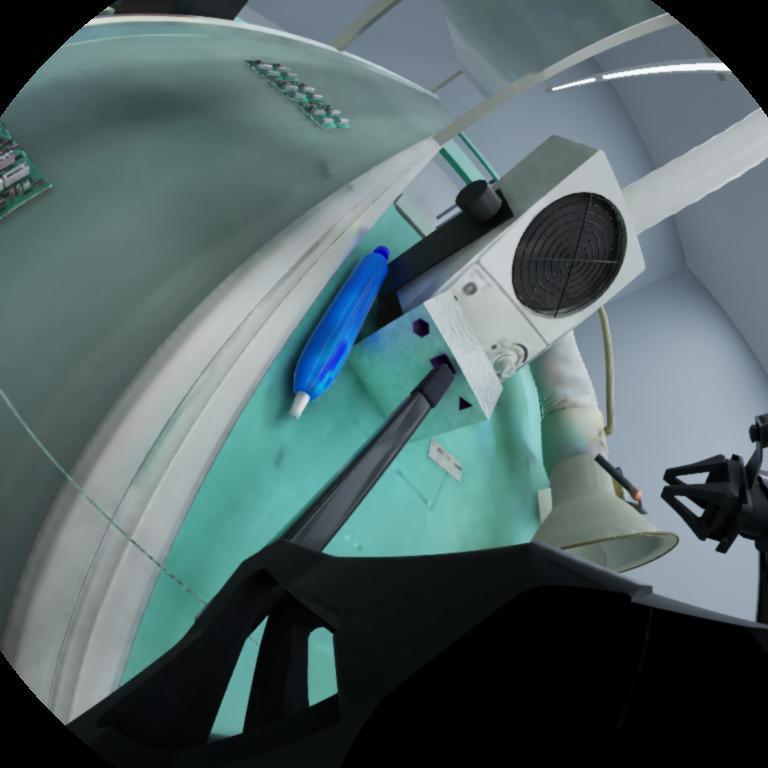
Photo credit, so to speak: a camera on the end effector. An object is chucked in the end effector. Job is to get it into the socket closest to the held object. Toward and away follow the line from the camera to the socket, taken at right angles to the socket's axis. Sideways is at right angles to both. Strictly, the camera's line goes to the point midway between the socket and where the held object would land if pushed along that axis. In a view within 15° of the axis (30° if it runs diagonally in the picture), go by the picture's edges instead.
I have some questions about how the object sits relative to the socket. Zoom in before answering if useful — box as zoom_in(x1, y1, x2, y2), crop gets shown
zoom_in(380, 330, 480, 430)
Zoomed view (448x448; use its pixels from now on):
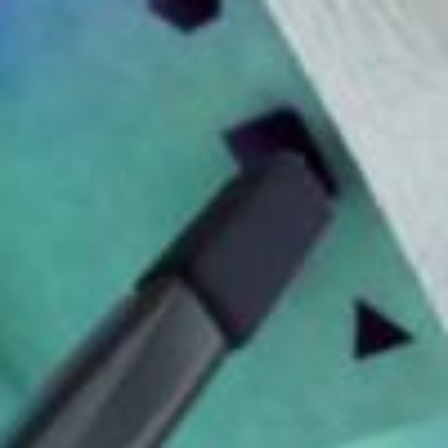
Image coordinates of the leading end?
[289, 193]
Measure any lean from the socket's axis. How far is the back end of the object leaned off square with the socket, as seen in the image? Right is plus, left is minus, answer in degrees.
2°
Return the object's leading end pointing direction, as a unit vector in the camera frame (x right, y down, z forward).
[0.46, -0.40, 0.80]
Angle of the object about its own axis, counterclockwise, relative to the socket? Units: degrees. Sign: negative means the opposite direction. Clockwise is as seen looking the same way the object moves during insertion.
+5
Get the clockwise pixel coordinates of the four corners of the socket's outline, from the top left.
[226, 136], [292, 105], [341, 194], [274, 222]
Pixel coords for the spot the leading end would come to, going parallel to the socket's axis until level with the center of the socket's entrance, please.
[304, 177]
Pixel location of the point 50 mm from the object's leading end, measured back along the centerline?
[145, 373]
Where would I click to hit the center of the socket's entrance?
[283, 164]
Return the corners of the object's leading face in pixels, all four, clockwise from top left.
[236, 174], [293, 140], [342, 212], [285, 244]
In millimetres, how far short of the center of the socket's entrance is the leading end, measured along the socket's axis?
6 mm
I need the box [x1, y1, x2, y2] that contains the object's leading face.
[236, 140, 342, 244]
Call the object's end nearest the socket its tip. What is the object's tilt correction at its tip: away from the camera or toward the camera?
The tip needs 3° toward the camera.
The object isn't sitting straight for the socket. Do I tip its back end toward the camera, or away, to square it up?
Away
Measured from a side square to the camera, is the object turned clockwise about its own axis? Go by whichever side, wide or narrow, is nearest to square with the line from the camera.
yes
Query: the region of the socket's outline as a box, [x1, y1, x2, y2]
[226, 105, 341, 222]
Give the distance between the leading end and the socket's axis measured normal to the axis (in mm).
3 mm
